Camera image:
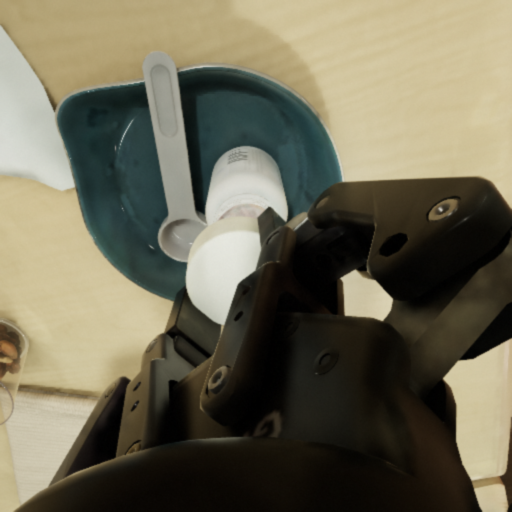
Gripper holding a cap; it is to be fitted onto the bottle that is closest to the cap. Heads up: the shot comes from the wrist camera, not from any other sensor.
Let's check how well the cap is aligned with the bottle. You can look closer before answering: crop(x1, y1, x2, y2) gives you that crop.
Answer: crop(100, 110, 340, 350)
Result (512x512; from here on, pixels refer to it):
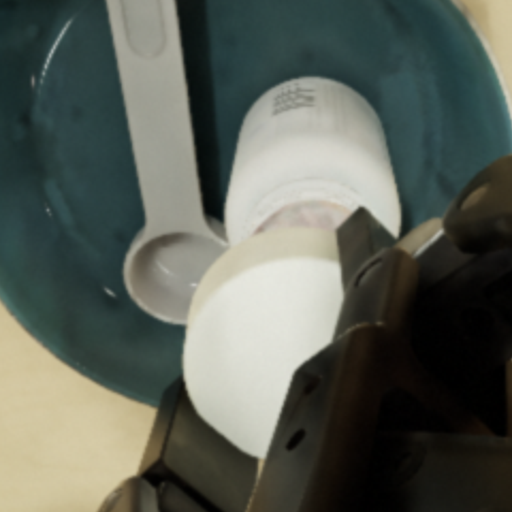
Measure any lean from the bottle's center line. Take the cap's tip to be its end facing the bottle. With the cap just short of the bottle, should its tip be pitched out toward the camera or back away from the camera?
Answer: Out toward the camera
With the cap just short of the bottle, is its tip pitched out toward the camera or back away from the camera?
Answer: Back away from the camera
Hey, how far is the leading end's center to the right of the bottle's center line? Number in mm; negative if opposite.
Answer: -4
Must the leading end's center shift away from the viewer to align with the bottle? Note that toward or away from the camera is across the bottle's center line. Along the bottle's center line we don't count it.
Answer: Yes
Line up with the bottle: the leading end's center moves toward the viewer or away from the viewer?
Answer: Away
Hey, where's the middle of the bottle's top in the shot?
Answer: [313, 266]
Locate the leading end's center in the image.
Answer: [297, 328]
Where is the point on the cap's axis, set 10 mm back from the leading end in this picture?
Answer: [299, 350]
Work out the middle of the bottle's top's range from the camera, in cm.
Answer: 22.5 cm
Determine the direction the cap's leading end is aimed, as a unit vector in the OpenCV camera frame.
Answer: [-0.08, -0.41, 0.91]
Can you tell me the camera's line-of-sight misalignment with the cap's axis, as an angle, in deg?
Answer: 25
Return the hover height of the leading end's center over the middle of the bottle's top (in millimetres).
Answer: 50
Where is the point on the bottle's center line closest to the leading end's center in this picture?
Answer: [315, 377]
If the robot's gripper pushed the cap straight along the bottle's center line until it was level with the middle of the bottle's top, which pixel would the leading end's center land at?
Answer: [298, 224]
